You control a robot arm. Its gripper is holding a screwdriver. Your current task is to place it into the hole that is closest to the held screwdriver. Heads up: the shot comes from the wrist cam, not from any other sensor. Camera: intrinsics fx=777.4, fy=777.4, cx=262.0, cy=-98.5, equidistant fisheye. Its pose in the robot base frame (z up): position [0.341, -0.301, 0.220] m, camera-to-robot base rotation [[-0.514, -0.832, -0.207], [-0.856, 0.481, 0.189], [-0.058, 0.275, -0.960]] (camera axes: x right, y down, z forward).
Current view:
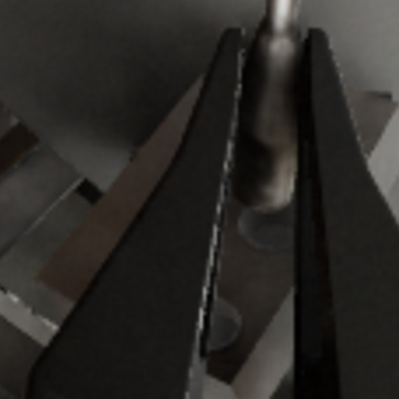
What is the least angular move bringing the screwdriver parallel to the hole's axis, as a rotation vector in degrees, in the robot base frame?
[-5, -2, 13]
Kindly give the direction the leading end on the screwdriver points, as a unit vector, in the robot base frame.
[-0.78, 0.58, -0.23]
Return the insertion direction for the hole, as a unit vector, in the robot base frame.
[-0.88, 0.37, -0.31]
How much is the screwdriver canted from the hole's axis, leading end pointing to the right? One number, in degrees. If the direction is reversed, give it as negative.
-14
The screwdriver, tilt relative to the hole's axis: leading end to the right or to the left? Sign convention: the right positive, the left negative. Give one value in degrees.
-14
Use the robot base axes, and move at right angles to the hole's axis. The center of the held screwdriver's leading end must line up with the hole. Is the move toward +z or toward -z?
+z
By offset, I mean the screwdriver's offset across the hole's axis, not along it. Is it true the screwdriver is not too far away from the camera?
No
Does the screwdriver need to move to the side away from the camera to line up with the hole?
No
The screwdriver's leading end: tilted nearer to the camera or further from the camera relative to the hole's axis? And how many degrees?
1° nearer
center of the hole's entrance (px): (270, 224)
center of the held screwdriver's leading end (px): (259, 189)
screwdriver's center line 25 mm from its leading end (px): (269, 112)
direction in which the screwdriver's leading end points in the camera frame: [-0.09, 0.86, 0.50]
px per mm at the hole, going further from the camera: 3.6
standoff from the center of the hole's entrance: 9.1 mm
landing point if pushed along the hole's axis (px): (265, 211)
